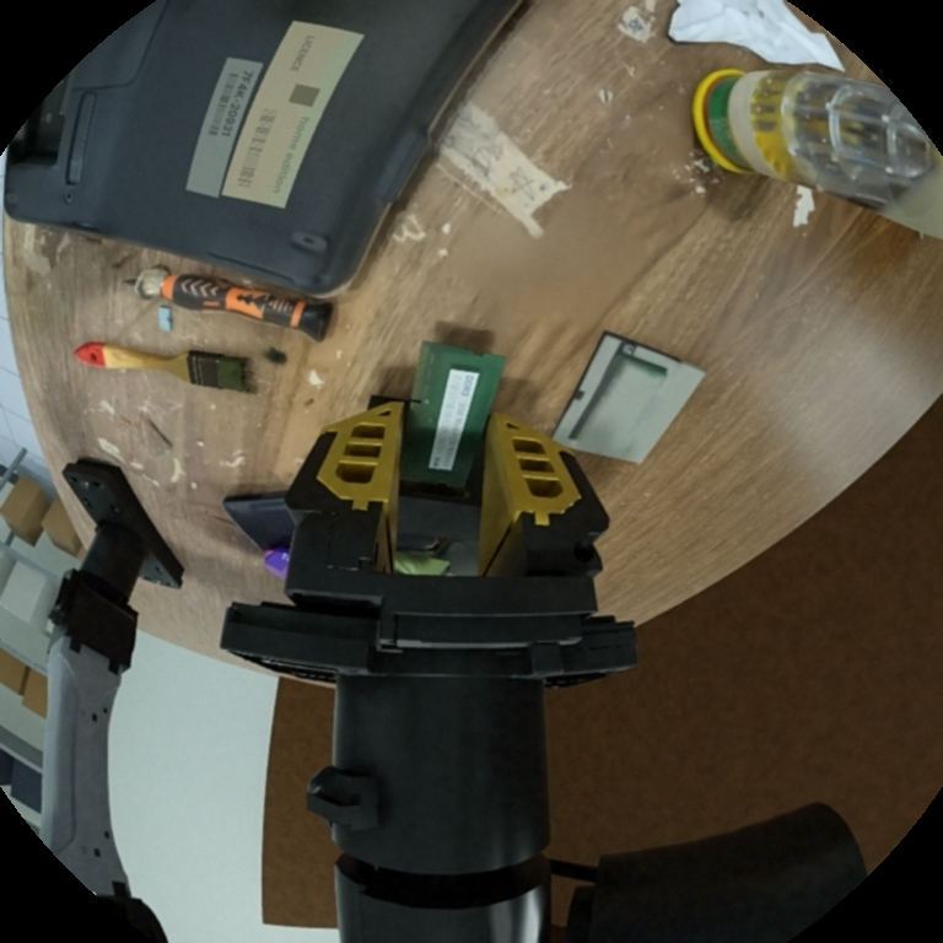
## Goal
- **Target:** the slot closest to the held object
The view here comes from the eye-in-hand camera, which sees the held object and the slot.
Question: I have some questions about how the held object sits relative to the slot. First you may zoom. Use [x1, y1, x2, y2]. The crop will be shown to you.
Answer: [350, 290, 590, 530]
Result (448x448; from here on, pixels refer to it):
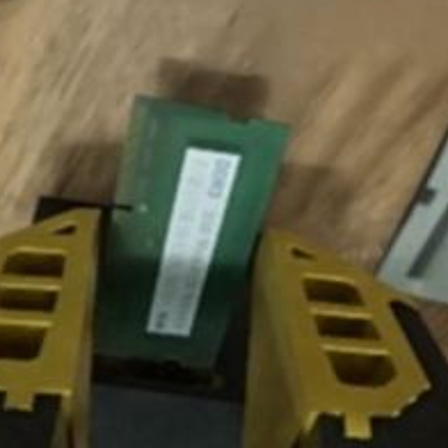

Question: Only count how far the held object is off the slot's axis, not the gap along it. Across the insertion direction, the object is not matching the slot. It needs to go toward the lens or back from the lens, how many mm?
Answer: Toward the lens, 2 mm.

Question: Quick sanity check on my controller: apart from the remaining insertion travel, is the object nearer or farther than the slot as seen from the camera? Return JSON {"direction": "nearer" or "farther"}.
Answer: {"direction": "farther"}

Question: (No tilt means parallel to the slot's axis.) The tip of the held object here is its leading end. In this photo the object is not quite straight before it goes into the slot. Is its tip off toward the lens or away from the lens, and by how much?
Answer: Toward the lens, 2°

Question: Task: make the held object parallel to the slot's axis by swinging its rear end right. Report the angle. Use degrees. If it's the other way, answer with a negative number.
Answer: 1

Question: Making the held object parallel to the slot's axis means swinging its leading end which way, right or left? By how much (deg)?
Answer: left, 1°
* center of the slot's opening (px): [148, 370]
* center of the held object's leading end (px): [151, 360]
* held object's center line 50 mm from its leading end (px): [193, 189]
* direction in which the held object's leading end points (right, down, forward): [-0.24, 0.70, 0.67]
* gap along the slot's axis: 2 mm
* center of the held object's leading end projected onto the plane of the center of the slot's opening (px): [149, 365]
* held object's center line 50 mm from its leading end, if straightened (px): [197, 195]
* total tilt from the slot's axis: 2°
